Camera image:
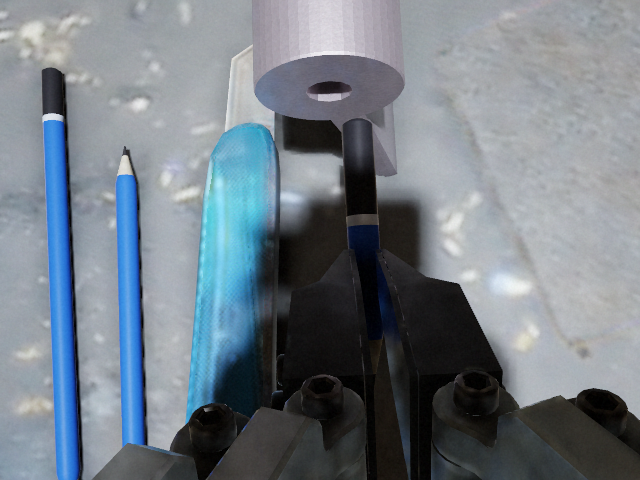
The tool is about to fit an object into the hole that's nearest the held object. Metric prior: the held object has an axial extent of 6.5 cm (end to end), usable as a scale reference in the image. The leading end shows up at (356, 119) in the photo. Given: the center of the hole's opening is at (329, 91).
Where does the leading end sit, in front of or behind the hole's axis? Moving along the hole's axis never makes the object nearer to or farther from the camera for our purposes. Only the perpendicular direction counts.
behind
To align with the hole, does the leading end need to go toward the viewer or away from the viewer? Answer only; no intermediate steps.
toward
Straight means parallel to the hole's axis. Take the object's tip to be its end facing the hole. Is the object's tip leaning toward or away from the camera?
It's leaning toward the camera.
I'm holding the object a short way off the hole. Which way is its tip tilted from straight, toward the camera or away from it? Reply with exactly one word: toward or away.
toward
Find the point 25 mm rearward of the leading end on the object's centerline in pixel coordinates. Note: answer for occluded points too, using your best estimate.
(362, 222)
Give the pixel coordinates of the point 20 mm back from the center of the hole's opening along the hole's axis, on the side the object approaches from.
(332, 172)
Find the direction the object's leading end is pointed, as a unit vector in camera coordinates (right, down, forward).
[-0.05, -1.00, 0.08]
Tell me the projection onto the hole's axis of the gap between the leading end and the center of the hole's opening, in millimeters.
5.9
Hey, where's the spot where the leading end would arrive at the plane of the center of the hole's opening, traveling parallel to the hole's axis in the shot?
(355, 96)
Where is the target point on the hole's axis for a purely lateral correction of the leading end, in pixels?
(330, 115)
